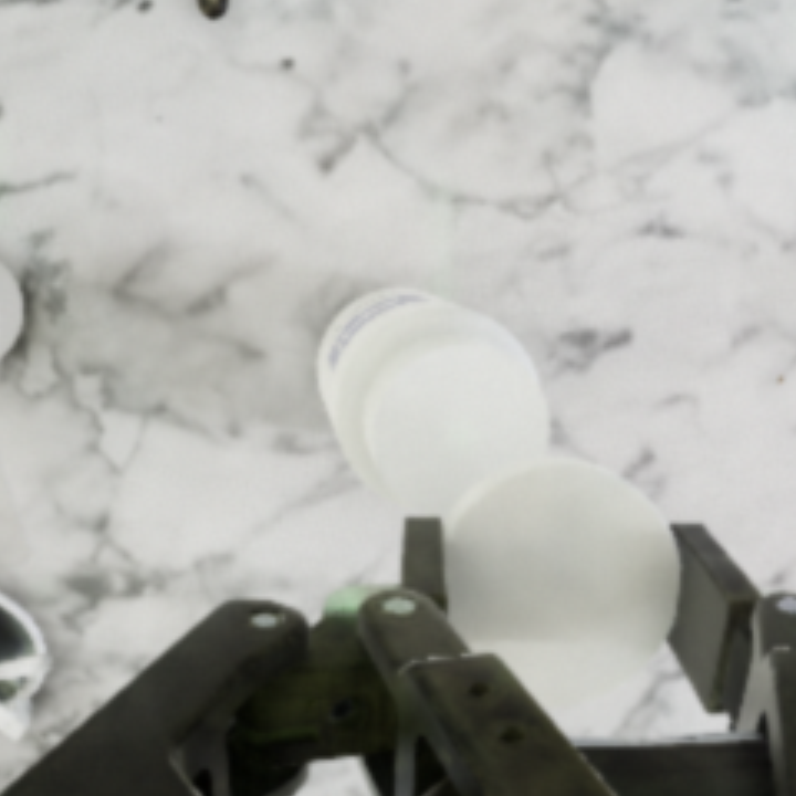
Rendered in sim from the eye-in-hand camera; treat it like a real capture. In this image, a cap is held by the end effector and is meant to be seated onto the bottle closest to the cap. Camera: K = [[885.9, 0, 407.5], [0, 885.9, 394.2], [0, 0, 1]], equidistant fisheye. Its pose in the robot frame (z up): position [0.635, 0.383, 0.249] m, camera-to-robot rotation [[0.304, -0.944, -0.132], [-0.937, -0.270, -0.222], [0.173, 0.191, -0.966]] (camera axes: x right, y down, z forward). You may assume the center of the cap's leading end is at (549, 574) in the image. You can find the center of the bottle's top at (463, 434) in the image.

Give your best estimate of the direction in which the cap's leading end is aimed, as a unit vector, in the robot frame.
[-0.09, -0.20, -0.97]
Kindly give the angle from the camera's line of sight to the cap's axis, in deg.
17
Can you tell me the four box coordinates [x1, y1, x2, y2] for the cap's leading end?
[429, 456, 663, 685]
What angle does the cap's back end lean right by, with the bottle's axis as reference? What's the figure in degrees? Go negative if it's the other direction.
-9
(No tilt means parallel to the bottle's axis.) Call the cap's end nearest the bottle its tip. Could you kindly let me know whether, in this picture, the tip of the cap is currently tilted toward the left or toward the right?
The tip is tilted toward the right.
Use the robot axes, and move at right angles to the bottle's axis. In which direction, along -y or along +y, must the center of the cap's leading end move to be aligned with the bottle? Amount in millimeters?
15.3 mm +y
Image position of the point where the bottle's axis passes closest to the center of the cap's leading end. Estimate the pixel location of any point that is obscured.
(506, 477)
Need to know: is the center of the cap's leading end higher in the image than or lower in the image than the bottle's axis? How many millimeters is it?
20.5 mm lower
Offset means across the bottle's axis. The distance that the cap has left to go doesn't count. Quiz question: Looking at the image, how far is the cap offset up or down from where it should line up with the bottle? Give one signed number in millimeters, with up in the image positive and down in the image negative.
-20.5 mm
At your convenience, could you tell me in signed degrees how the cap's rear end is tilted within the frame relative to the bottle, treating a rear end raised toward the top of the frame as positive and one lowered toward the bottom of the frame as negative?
+9°
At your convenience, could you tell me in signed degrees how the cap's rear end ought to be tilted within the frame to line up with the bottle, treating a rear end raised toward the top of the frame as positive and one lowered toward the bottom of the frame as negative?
-9°
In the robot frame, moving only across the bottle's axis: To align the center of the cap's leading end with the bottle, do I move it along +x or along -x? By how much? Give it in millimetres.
16.6 mm +x
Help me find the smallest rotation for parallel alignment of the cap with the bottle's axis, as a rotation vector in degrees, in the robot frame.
[12, -5, 0]
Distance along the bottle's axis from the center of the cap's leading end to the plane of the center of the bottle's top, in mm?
34.1 mm
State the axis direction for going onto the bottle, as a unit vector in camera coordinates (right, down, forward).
[-0.17, -0.19, 0.97]
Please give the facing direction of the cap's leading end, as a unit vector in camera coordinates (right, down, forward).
[-0.01, -0.04, 1.00]
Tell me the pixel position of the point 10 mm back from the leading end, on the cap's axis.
(557, 587)
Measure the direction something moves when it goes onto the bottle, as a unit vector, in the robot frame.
[0.00, 0.00, -1.00]
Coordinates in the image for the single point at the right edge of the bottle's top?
(549, 430)
